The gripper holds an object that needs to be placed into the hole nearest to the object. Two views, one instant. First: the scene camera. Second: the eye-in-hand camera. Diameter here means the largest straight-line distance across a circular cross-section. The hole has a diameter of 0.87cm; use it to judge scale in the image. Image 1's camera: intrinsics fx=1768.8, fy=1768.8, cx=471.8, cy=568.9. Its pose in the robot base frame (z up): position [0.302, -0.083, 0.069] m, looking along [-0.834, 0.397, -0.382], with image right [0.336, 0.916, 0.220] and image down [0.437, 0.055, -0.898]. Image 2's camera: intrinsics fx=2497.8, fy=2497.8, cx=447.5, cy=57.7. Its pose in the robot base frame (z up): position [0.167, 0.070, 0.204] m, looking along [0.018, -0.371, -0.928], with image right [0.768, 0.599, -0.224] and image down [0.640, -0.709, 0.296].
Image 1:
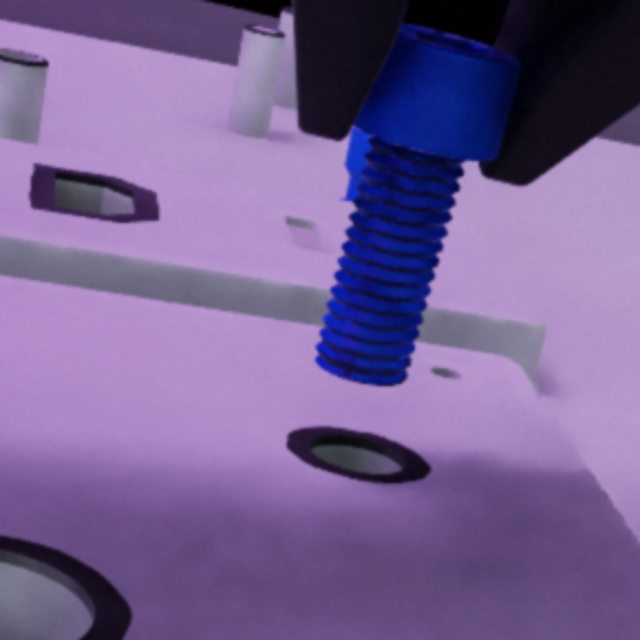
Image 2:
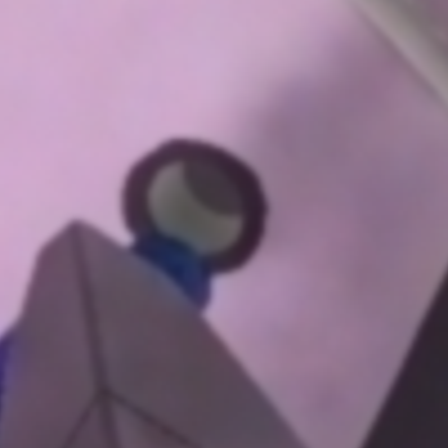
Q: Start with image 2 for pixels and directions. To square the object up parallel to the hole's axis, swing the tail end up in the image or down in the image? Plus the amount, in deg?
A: 1 degree down
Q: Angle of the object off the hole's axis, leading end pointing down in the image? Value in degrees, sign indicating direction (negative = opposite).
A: 1
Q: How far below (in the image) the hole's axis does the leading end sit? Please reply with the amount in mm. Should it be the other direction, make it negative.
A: 2.9
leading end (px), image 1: (359, 369)
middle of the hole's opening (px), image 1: (357, 454)
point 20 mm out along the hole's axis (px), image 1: (403, 236)
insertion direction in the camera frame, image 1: [-0.22, 0.90, 0.38]
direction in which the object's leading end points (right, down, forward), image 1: [-0.25, 0.90, 0.37]
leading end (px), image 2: (164, 279)
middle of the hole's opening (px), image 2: (194, 209)
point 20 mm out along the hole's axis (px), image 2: (112, 300)
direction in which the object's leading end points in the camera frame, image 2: [0.21, -0.27, 0.94]
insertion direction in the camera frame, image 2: [0.22, -0.30, 0.93]
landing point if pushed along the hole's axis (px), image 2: (197, 241)
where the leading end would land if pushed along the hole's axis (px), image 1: (340, 460)
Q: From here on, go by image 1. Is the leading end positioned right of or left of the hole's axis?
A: left
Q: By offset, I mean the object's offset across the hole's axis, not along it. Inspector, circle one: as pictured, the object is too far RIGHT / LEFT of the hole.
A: Left
